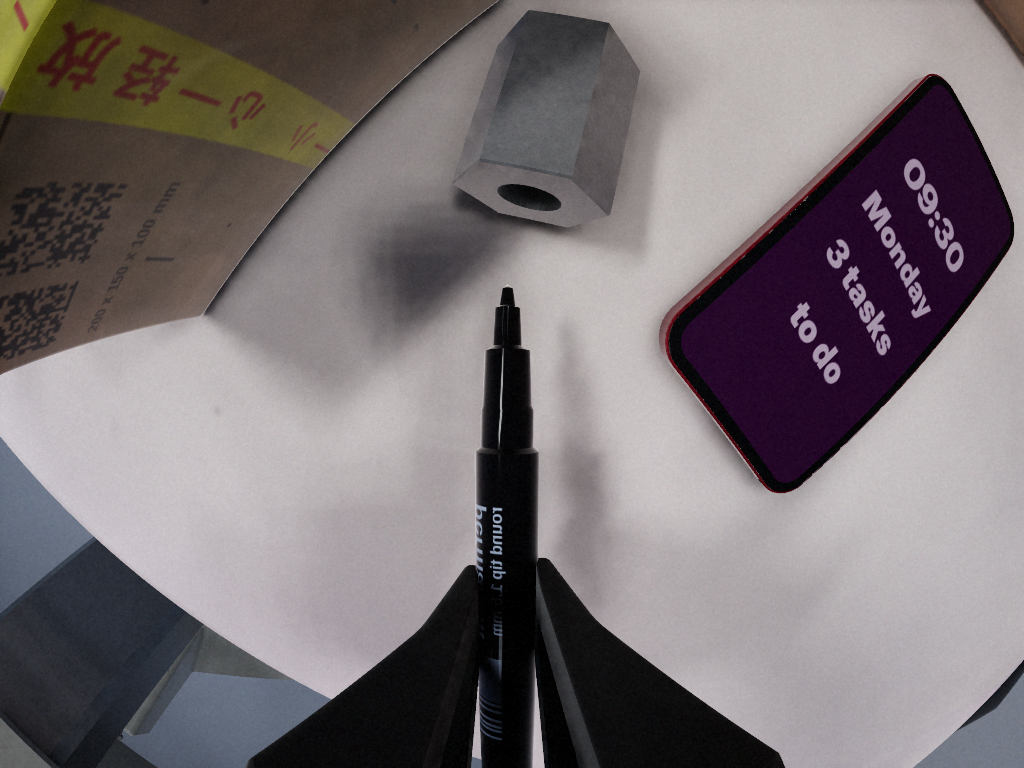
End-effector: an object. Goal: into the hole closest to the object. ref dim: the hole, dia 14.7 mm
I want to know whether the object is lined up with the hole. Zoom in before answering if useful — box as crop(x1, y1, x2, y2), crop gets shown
crop(430, 90, 820, 480)
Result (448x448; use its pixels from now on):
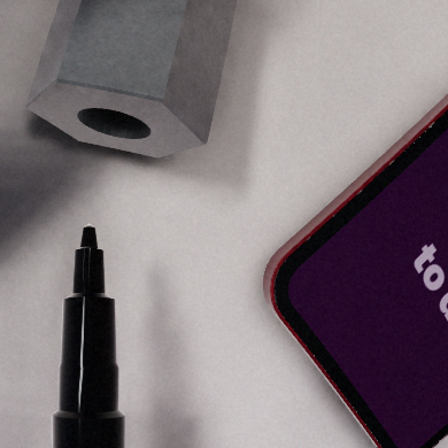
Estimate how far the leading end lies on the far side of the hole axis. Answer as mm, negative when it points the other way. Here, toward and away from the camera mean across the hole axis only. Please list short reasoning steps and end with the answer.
Leading end at [89, 223], hole at [114, 124]
Gap along the axis ≈ 19.9 mm
Pushed straight in, it lands at [113, 130]
Its miss has a component of 5.9 px to the far side
Scale that way ≈ 1.66 px/mm
Offset = 5.9 / 1.66 = 3.6 mm
So: 3.6
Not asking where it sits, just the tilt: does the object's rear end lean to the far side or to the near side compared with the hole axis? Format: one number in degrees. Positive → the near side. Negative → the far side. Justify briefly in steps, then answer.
If it were straight, the object would be seen about 81° from end-on
It's seen about 76° from end-on
Its rear end leans 81 - 76 = 5° to the near side, so its leading end points to the far side
So: 5
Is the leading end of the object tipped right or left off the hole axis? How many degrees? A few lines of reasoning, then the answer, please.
Leading end at [89, 223]
30 mm back along its center line: [88, 378]
If it were straight, that would be at [51, 372]
The difference has a component of 36.7 px right
At about 5.19 px/mm, that's 36.7 / 5.19 = 7.1 mm
Its rear end leans asin(7.1 / 30) = 14° that way, so its leading end points left
So: left, 14°
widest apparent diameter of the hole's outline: 76 px
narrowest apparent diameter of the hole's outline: 25 px
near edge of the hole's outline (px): [117, 111]
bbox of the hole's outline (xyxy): [77, 108, 150, 138]
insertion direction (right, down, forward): [0.24, -0.97, -0.04]
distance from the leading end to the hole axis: 3.6 mm
